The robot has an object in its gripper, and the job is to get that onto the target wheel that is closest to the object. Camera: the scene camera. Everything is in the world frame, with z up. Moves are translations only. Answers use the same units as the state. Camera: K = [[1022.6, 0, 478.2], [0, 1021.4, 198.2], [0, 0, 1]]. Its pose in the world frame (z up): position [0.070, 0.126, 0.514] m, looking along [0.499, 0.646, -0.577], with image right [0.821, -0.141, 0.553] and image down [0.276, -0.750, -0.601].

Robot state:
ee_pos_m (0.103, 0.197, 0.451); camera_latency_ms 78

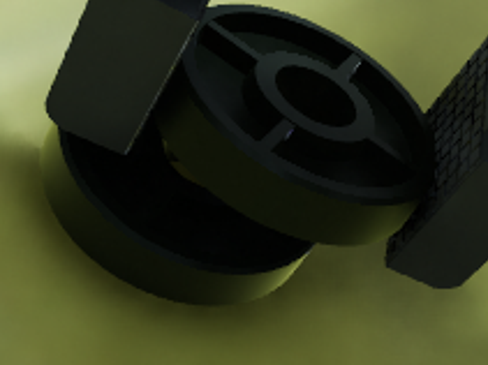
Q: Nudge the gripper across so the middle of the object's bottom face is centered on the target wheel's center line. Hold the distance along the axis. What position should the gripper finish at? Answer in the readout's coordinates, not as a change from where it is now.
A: (0.097, 0.198, 0.451)
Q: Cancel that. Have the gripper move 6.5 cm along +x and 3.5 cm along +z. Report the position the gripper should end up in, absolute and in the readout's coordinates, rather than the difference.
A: (0.168, 0.197, 0.486)
